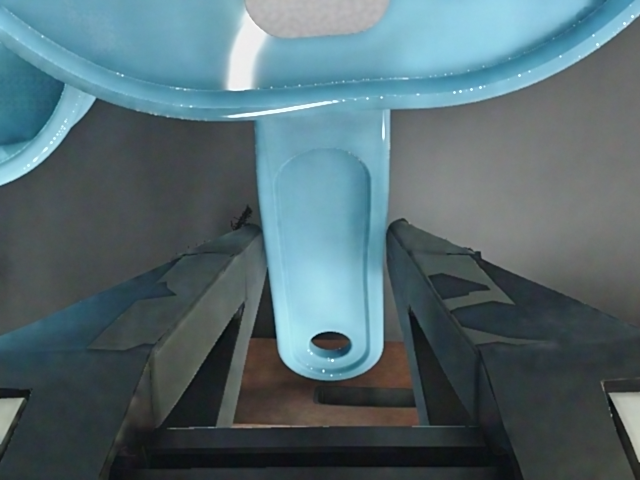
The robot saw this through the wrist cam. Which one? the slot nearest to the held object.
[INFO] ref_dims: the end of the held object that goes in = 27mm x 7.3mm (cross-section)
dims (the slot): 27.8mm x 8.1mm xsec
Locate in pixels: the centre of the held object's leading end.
[330, 371]

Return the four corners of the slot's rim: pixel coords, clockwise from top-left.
[319, 386], [422, 389], [423, 408], [316, 404]

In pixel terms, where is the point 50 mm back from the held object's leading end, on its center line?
[328, 237]

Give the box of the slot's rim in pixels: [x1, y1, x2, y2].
[316, 386, 423, 408]

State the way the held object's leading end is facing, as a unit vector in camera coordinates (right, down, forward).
[0.02, 0.72, 0.70]

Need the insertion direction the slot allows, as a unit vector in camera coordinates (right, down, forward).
[0.03, 0.91, 0.41]

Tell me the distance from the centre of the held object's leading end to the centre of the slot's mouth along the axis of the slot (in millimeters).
6 mm

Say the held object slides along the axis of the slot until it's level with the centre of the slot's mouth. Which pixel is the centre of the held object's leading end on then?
[330, 389]

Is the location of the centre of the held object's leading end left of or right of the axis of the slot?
Left

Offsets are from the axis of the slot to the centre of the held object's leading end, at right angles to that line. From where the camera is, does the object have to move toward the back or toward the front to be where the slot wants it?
front

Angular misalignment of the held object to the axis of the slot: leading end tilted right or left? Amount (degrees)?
Left, 1.1 degrees

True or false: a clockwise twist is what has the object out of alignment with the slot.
False

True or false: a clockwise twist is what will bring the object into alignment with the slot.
True

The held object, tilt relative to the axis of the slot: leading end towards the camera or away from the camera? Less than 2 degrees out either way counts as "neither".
Away

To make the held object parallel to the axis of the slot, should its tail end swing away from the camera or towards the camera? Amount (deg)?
Away, 19.8 degrees

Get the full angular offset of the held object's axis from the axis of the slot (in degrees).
19.8 degrees
